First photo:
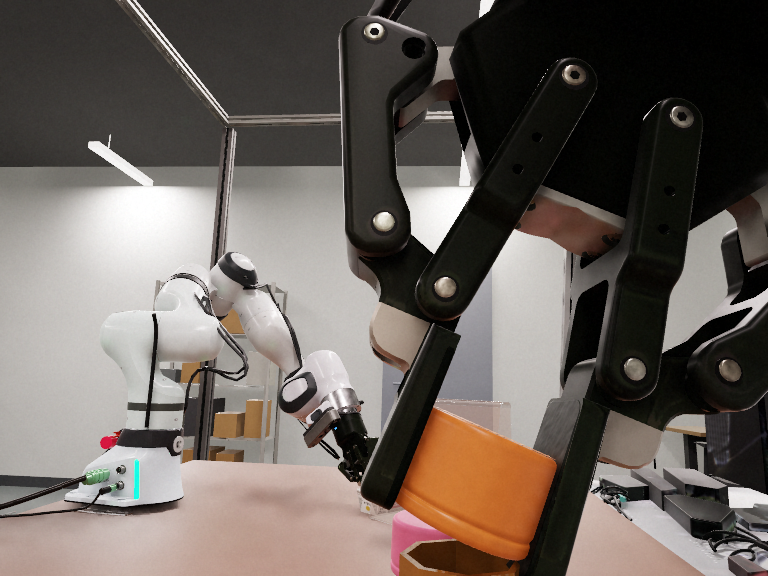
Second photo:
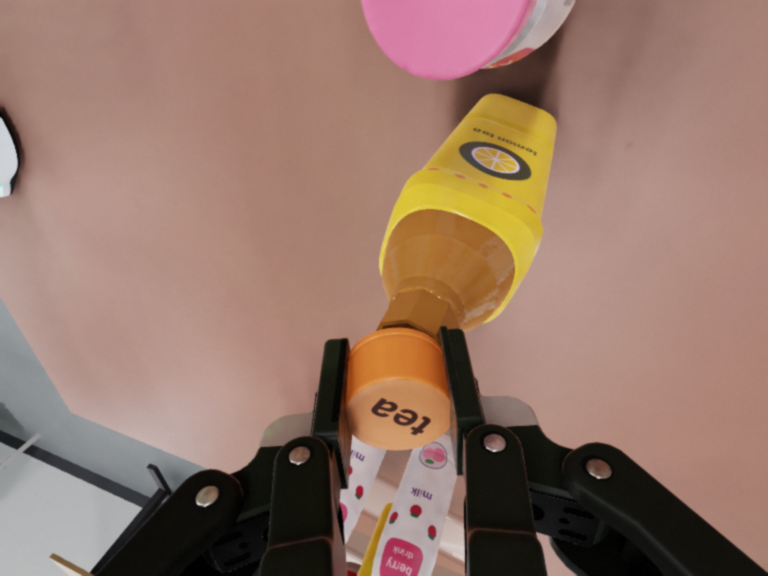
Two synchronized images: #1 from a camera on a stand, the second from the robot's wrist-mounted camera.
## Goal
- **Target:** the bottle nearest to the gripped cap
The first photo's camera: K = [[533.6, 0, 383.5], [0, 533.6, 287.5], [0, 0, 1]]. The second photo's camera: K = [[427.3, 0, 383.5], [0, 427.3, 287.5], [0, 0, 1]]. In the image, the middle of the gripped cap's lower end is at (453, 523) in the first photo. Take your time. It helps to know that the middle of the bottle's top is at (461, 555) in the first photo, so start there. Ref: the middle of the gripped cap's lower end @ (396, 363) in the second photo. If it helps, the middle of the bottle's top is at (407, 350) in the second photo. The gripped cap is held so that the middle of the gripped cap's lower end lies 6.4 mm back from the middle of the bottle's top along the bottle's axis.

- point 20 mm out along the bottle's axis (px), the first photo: (462, 456)
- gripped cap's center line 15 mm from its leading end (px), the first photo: (479, 456)
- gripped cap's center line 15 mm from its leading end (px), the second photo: (398, 401)
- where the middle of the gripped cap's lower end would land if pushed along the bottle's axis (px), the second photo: (402, 349)
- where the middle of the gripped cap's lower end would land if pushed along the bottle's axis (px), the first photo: (453, 556)
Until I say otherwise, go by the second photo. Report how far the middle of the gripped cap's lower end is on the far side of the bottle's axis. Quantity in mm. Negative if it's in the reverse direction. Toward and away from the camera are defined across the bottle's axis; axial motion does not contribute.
1.0
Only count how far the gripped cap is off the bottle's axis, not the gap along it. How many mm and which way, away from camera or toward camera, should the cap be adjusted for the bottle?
1.0 mm toward the camera.
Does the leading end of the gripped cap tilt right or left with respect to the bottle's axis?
left
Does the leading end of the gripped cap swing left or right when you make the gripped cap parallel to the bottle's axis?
right
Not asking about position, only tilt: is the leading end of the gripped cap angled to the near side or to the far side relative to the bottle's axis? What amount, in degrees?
8° to the far side
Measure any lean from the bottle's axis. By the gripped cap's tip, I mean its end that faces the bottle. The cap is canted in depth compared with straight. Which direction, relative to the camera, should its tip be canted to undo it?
Toward the camera
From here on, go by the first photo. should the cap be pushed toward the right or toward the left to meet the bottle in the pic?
toward the right
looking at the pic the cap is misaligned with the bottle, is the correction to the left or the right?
to the right
